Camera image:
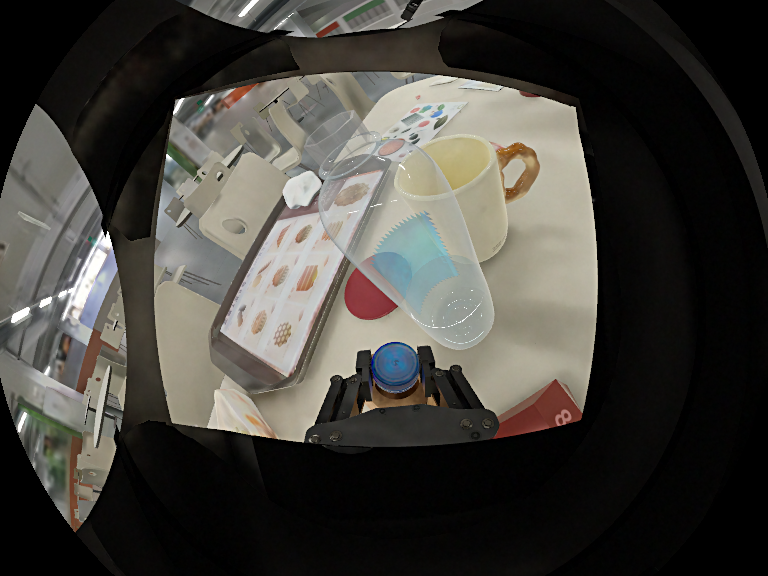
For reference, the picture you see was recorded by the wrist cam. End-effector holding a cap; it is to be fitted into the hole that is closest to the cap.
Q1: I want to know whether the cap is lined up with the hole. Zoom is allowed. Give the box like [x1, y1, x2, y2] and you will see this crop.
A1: [350, 330, 450, 430]
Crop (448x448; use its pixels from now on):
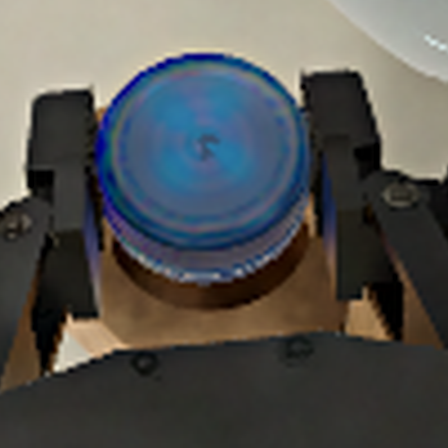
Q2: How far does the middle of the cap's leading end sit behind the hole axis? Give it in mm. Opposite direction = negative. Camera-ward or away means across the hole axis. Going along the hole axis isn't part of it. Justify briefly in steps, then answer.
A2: Leading end at (204, 186), hole at (209, 216)
Gap along the axis ≈ 6.9 mm
Pushed straight in, it lands at (206, 206)
Its miss has a component of 10.2 px away from the viewer
Scale that way ≈ 5.64 px/mm
Offset = 10.2 / 5.64 = 1.8 mm
Answer: 1.8
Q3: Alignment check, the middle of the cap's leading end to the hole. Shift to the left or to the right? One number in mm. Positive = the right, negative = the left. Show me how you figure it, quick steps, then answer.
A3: Leading end at (204, 186), hole at (209, 216)
Gap along the axis ≈ 6.9 mm
Pushed straight in, it lands at (206, 206)
Its miss has a component of 2.7 px to the left
Scale that way ≈ 6.37 px/mm
Offset = 2.7 / 6.37 = 0.4 mm
Answer: 0.4
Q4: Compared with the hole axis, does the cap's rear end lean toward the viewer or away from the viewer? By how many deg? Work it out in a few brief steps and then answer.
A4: If it were straight, the cap would be seen about 27° from end-on
It's seen about 21° from end-on
Its rear end leans 27 - 21 = 6° toward the viewer, so its leading end points away from the viewer
Answer: toward, 6°
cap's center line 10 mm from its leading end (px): (203, 162)
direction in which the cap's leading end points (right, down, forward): [0.05, 0.62, 0.78]
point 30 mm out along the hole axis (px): (203, 122)
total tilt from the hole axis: 6°
